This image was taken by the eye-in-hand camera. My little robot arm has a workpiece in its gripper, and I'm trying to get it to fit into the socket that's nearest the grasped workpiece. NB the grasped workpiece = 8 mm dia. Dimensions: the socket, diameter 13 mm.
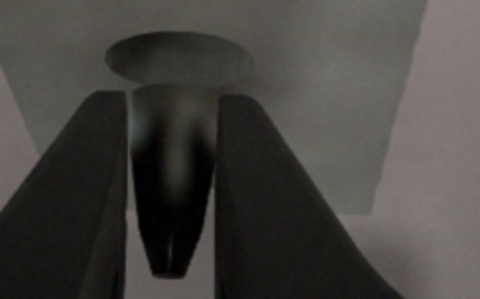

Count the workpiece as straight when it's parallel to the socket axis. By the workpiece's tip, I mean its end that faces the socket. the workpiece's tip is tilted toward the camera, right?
yes
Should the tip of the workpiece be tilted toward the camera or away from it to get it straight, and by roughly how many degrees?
Away from the camera, 5°
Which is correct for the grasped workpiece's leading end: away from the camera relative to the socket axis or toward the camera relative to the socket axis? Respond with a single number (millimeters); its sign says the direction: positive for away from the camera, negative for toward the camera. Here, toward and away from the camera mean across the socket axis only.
+5
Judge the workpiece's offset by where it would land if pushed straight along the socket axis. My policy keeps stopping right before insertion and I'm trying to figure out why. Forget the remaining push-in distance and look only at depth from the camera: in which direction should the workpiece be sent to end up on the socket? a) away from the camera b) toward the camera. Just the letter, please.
b
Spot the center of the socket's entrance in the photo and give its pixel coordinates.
(179,61)
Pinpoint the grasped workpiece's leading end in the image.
(175,93)
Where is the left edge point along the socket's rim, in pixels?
(103,58)
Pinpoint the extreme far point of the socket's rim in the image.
(178,89)
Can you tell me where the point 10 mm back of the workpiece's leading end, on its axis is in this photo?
(171,205)
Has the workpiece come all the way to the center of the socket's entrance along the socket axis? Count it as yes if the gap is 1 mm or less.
Yes
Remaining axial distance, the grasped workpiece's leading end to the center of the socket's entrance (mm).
1 mm
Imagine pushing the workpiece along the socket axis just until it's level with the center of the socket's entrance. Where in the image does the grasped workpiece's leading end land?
(175,84)
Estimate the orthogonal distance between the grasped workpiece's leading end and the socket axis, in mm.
5
